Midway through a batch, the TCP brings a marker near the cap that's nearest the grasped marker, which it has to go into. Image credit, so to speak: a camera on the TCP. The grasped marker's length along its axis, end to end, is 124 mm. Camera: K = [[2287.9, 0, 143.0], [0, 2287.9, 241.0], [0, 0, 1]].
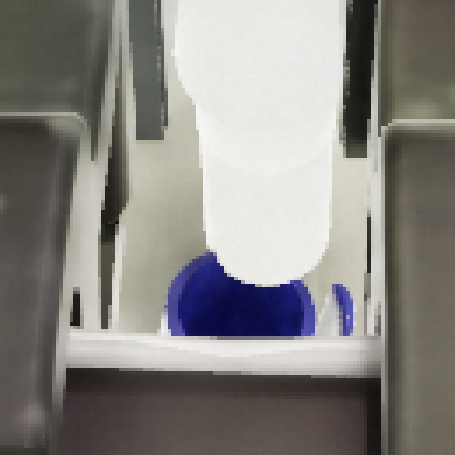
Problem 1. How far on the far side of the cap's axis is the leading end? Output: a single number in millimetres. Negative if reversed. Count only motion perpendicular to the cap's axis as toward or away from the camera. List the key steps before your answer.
Leading end at (267, 231), cap at (241, 311)
Gap along the axis ≈ 19.7 mm
Pushed straight in, it lands at (241, 327)
Its miss has a component of 15.4 px closer to the camera
Scale that way ≈ 8.38 px/mm
Offset = 15.4 / 8.38 = 1.8 mm
Final answer: -1.8
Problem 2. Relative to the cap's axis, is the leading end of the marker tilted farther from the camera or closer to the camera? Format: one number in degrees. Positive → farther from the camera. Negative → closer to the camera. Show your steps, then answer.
If it were straight, the marker would be seen about 32° from end-on
It's seen about 30° from end-on
Its back end leans 32 - 30 = 2° closer to the camera, so its leading end points farther from the camera
Final answer: 2
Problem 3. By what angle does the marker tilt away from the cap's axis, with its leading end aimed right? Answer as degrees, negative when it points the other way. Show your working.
Leading end at (267, 231)
30 mm back along its center line: (266, 54)
If it were straight, that would be at (314, 51)
The difference has a component of 46.3 px left
At about 11.78 px/mm, that's 46.3 / 11.78 = 3.9 mm
Its back end leans asin(3.9 / 30) = 7° that way, so its leading end points right
Final answer: 7
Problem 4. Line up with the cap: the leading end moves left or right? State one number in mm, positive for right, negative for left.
-0.5
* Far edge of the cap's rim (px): (255, 258)
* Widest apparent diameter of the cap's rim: 127 px
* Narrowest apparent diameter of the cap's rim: 110 px
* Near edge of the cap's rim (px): (226, 366)
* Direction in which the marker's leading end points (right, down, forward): [0.05, 0.50, 0.87]
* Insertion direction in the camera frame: [-0.09, 0.51, 0.86]
